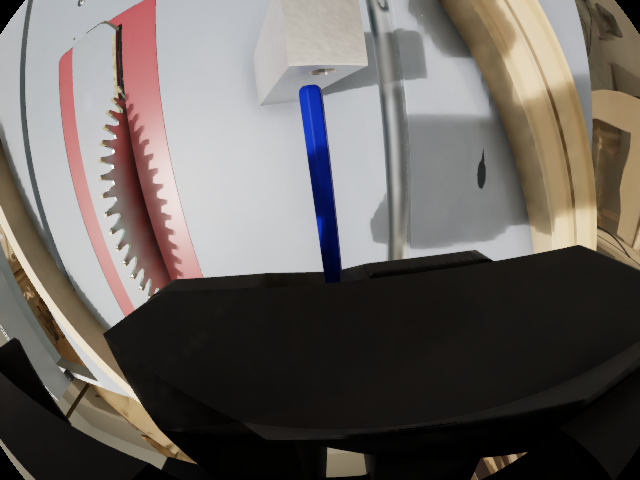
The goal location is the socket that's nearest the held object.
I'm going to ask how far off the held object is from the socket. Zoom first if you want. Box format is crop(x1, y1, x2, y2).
crop(250, 60, 370, 180)
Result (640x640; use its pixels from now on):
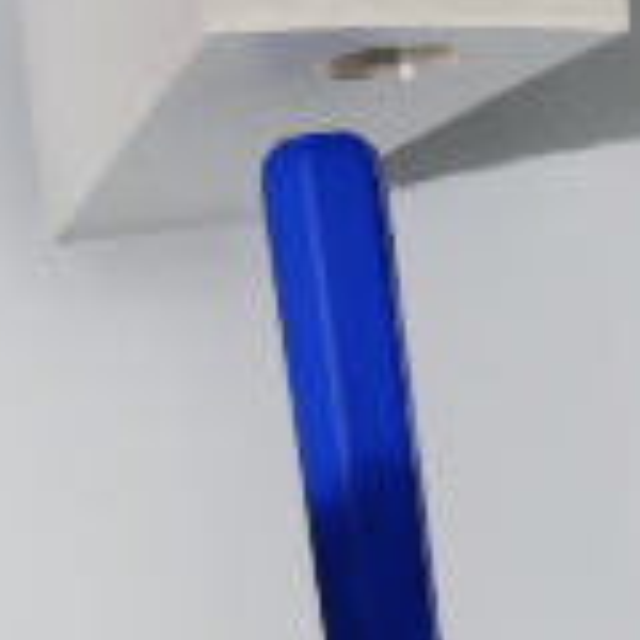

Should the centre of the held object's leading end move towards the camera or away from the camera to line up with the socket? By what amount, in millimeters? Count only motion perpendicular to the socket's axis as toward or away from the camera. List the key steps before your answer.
Leading end at (317, 134), socket at (391, 63)
Gap along the axis ≈ 3.5 mm
Pushed straight in, it lands at (309, 71)
Its miss has a component of 0.6 px towards the camera
Scale that way ≈ 4.18 px/mm
Offset = 0.6 / 4.18 = 0.1 mm
Answer: 0.1 mm away

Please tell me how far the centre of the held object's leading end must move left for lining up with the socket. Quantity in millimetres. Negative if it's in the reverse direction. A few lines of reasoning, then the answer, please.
Leading end at (317, 134), socket at (391, 63)
Gap along the axis ≈ 3.5 mm
Pushed straight in, it lands at (309, 71)
Its miss has a component of 82.5 px left
Scale that way ≈ 19.79 px/mm
Offset = 82.5 / 19.79 = 4.2 mm
Answer: -4.2

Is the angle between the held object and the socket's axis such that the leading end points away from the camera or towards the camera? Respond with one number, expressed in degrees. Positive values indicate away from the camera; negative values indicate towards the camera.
-5

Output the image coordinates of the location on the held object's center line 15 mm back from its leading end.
(353, 412)

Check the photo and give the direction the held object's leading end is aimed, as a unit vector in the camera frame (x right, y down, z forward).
[-0.12, -0.87, -0.48]

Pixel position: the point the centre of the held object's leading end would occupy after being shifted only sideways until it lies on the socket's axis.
(399, 126)

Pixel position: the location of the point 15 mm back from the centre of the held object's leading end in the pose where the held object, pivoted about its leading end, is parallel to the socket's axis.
(349, 414)
